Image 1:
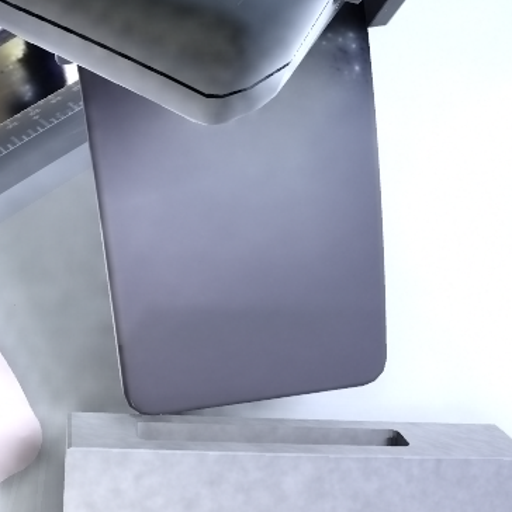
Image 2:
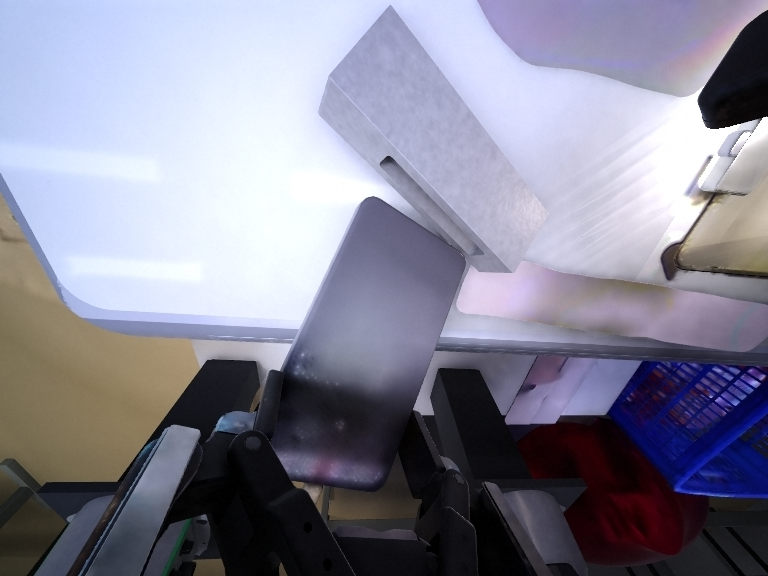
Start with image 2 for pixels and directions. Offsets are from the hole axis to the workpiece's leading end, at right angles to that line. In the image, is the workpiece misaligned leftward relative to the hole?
Yes

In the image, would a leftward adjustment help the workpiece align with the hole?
No

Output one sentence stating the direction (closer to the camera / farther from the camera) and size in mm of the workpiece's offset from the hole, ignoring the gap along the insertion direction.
The workpiece is 15 mm farther from the camera.

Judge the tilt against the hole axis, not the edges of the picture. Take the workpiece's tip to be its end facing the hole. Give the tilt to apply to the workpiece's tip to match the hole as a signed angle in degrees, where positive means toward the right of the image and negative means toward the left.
+11°
